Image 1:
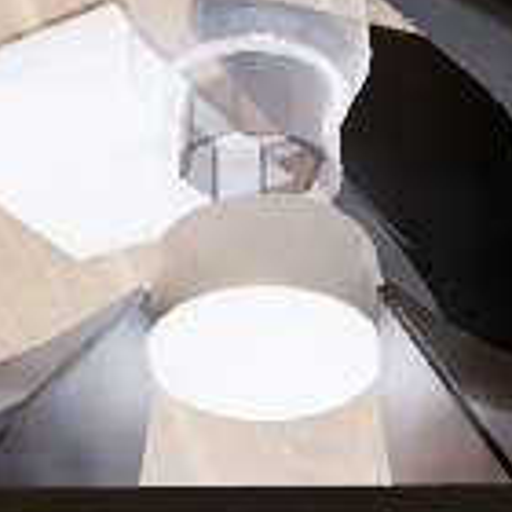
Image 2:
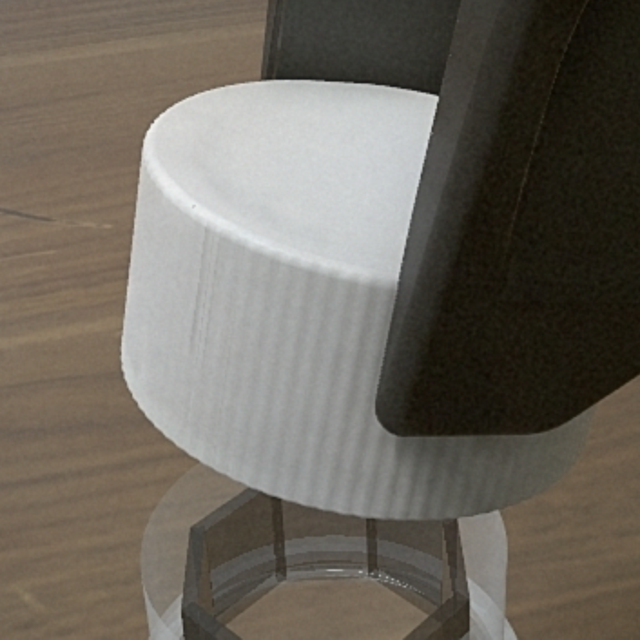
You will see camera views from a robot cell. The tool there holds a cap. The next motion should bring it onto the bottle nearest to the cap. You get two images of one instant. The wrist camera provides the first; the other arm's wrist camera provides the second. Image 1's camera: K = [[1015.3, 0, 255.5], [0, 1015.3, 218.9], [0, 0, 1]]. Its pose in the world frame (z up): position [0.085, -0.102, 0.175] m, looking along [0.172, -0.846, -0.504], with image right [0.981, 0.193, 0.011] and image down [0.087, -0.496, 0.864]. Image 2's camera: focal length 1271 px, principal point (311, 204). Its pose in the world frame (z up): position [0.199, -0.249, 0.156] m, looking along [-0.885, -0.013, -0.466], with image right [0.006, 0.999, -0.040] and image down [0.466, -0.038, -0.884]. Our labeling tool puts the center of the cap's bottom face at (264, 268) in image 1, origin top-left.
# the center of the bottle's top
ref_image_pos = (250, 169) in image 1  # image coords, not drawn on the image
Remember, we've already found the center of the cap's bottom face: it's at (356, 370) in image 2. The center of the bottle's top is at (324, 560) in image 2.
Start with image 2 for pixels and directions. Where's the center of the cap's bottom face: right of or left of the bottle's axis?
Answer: right

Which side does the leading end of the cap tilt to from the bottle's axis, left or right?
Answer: left

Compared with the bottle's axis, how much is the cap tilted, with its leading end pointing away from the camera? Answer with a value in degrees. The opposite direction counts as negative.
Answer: -3

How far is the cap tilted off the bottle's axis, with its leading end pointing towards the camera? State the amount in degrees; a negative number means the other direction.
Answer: 3

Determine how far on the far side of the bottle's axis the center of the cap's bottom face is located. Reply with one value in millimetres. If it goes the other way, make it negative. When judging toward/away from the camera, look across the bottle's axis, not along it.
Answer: -1.6

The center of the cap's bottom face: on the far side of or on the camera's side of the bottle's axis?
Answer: camera's side
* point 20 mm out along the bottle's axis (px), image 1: (251, 269)
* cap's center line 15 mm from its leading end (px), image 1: (264, 344)
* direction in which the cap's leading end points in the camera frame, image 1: [0.01, -0.75, 0.66]
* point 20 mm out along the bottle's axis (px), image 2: (315, 373)
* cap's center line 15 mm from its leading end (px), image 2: (388, 199)
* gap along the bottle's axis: 21.2 mm
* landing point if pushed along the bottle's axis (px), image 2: (361, 572)
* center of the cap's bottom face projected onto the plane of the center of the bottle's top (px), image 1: (262, 160)

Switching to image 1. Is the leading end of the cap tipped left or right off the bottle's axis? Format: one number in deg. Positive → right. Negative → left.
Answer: 1

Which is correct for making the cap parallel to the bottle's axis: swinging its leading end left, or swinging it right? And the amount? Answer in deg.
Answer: left, 1°
